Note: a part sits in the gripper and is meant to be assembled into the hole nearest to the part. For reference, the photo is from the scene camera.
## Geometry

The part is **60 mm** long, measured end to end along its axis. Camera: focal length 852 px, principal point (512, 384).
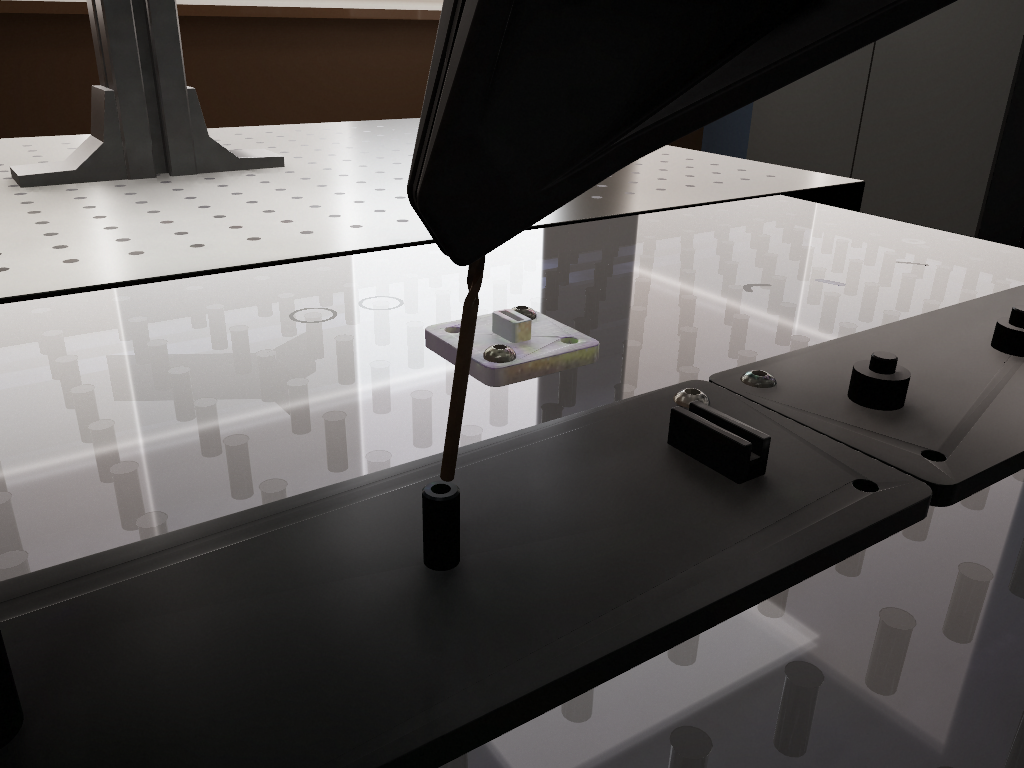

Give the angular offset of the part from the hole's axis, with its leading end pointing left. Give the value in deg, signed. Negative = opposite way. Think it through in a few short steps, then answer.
Leading end at (446, 478)
30 mm back along its center line: (471, 304)
If it were straight, that would be at (445, 302)
The difference has a component of 26.0 px right
At about 6.75 px/mm, that's 26.0 / 6.75 = 3.9 mm
Its top leans asin(3.9 / 30) = 7° that way, so its leading end points left
Answer: 7
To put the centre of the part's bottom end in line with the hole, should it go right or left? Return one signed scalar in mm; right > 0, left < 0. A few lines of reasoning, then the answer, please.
Leading end at (446, 478), hole at (440, 488)
Gap along the axis ≈ 4.9 mm
Pushed straight in, it lands at (447, 504)
Its miss has a component of 6.0 px right
Scale that way ≈ 5.99 px/mm
Offset = 6.0 / 5.99 = 1.0 mm
Answer: -1.0
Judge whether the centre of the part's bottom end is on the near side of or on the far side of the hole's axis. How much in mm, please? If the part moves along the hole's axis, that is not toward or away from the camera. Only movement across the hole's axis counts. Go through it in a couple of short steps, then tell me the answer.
Leading end at (446, 478), hole at (440, 488)
Gap along the axis ≈ 4.9 mm
Pushed straight in, it lands at (447, 504)
Its miss has a component of 15.5 px to the near side
Scale that way ≈ 3.12 px/mm
Offset = 15.5 / 3.12 = 5.0 mm
Answer: 5.0 mm to the near side
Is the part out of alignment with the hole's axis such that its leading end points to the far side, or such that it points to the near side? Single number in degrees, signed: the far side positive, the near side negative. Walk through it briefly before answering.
If it were straight, the part would be seen about 60° from end-on
It's seen about 59° from end-on
Its top leans 60 - 59 = 1° to the near side, so its leading end points to the far side
Answer: 1
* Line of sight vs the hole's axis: 59 degrees
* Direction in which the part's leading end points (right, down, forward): [-0.15, 0.90, 0.40]
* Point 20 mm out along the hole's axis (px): (439, 381)
